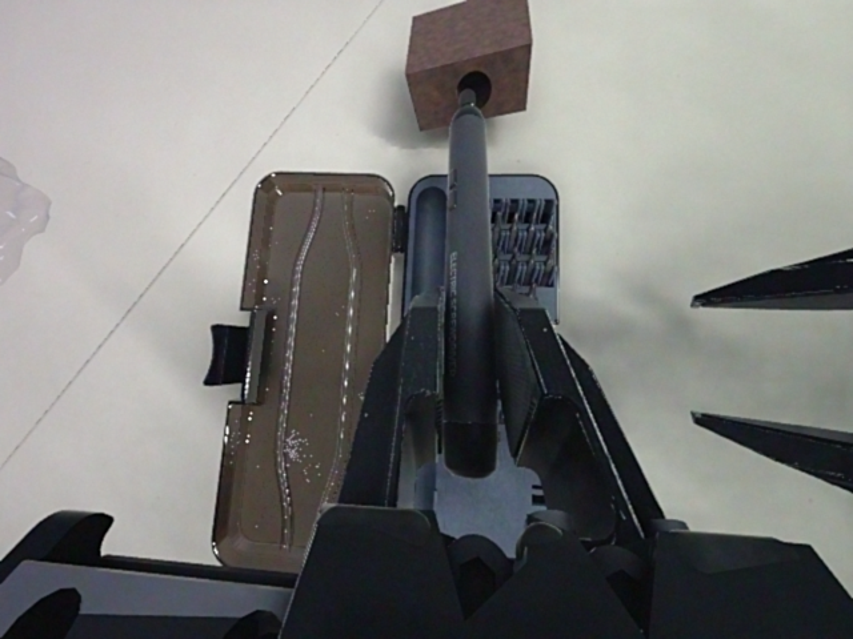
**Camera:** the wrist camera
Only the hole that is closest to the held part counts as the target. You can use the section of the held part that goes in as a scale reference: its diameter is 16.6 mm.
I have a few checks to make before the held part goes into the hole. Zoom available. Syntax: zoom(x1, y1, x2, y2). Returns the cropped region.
zoom(340, 0, 550, 210)
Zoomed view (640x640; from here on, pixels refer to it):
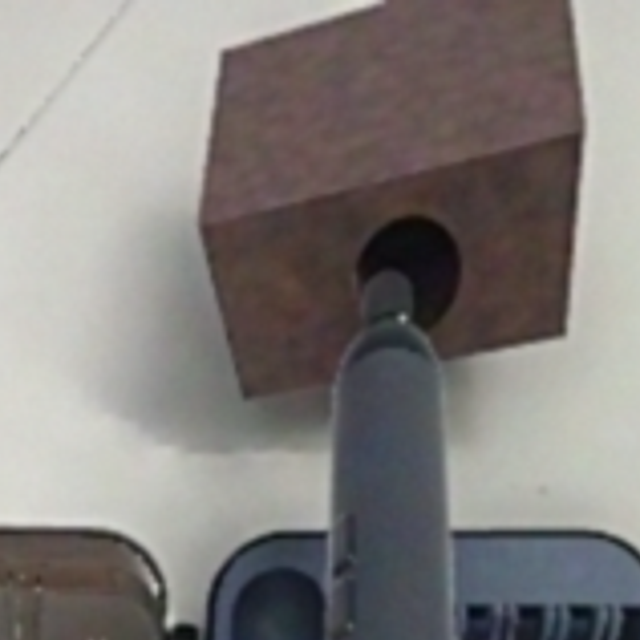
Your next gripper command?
Move the held part 3.1 mm right and 4.1 mm away from the camera. Then guide it straight in.
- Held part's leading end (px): [387, 295]
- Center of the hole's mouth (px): [407, 280]
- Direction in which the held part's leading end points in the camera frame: [0.05, -0.94, 0.35]
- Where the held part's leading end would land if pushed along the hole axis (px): [387, 254]
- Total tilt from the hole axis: 1°
